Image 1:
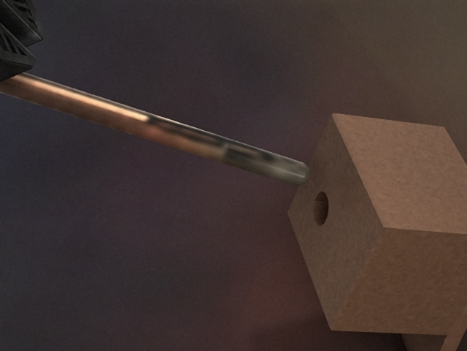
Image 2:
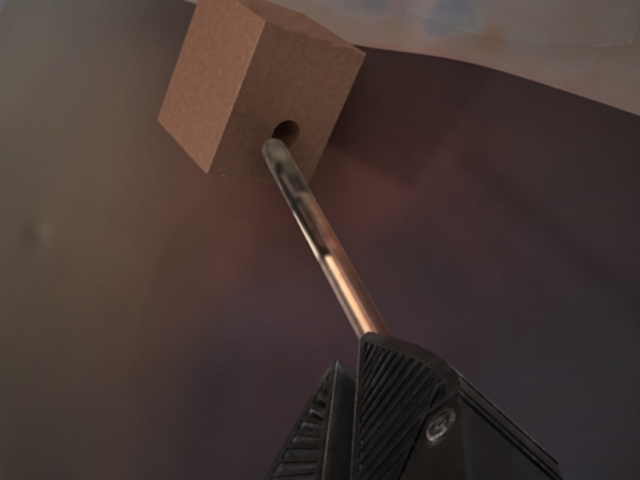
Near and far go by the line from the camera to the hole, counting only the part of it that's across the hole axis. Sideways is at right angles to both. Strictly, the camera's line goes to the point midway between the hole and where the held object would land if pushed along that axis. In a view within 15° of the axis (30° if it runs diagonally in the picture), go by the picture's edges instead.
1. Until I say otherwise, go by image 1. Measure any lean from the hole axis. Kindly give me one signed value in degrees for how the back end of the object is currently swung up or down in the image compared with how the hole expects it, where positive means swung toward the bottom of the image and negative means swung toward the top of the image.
-12°
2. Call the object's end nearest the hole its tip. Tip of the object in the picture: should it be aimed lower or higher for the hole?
higher
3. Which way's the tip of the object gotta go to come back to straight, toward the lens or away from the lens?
Away
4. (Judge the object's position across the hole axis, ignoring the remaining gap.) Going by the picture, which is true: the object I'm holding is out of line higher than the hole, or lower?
higher
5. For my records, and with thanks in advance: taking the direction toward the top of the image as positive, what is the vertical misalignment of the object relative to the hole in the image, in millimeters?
+9.5 mm
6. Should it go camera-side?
No.
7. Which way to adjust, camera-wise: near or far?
Far.
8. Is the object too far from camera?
No
